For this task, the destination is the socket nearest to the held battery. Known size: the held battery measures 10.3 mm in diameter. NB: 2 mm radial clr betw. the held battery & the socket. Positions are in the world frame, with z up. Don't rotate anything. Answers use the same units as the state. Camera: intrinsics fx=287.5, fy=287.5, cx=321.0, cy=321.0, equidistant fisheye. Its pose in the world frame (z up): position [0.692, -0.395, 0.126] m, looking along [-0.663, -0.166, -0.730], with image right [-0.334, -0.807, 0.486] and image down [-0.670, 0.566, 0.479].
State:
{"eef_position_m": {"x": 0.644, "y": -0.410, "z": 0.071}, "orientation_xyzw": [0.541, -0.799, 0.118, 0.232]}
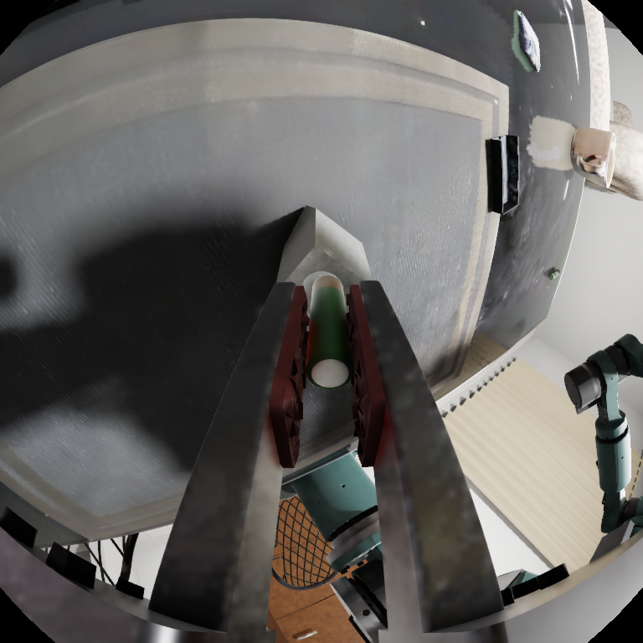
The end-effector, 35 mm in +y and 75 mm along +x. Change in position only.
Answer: {"x": 0.075, "y": 0.035, "z": 0.000}
